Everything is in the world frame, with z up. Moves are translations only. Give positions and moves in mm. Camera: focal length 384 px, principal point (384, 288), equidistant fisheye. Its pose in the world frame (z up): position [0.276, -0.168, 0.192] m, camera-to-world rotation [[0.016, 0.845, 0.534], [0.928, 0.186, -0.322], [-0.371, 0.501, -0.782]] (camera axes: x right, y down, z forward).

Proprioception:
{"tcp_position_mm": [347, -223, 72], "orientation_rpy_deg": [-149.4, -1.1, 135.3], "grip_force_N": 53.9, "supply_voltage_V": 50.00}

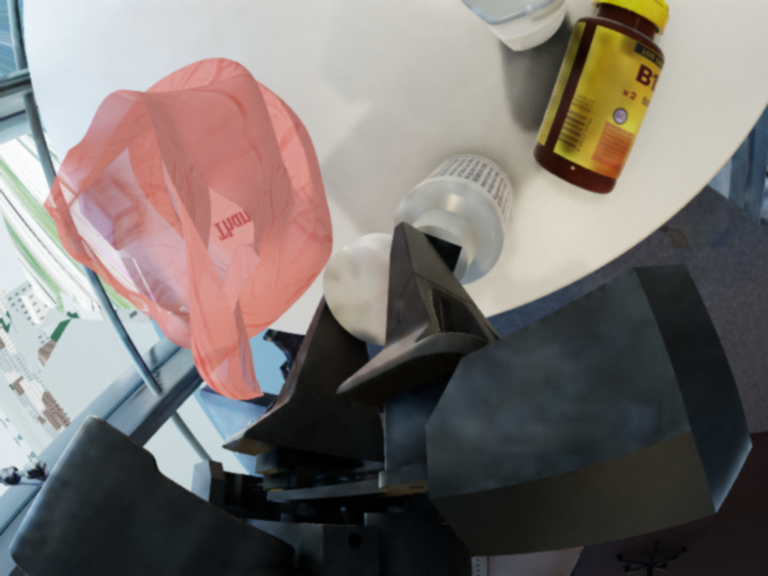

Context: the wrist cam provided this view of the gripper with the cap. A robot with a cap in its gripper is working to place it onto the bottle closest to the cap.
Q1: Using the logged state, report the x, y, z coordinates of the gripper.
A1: [347, -223, 72]

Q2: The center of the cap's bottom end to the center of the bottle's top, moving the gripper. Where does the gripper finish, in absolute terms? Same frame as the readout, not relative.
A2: [348, -212, 45]
